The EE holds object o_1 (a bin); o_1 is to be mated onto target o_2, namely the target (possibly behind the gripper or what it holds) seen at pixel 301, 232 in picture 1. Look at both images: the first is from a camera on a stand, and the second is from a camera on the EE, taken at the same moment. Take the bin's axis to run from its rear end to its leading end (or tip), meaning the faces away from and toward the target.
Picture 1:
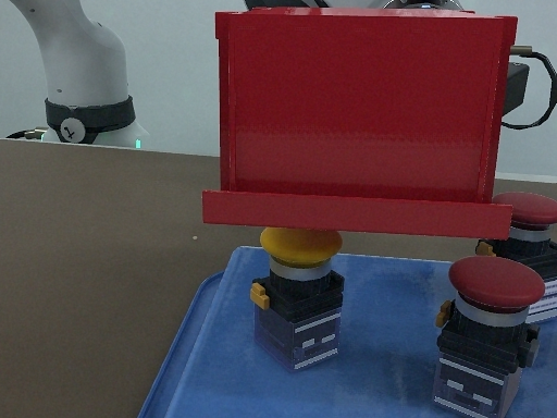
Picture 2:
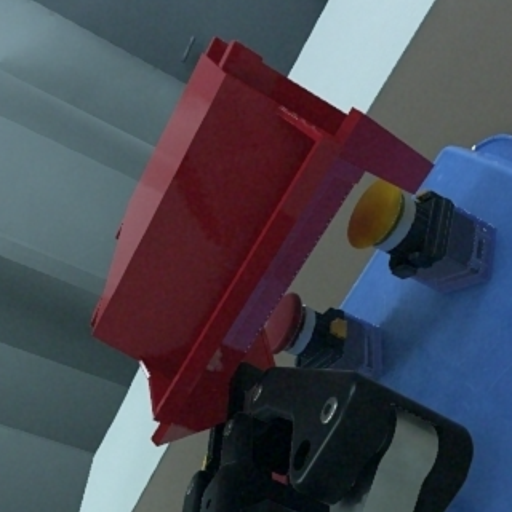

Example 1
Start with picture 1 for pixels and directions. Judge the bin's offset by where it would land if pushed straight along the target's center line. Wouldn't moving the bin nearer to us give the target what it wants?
Yes
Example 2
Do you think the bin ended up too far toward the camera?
No
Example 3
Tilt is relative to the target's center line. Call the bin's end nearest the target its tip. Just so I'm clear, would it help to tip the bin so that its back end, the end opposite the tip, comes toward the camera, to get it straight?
Yes
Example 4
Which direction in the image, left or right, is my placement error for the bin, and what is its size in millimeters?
Right, 23 mm
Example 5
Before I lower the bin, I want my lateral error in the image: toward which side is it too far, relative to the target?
The right.
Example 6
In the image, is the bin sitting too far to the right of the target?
Yes
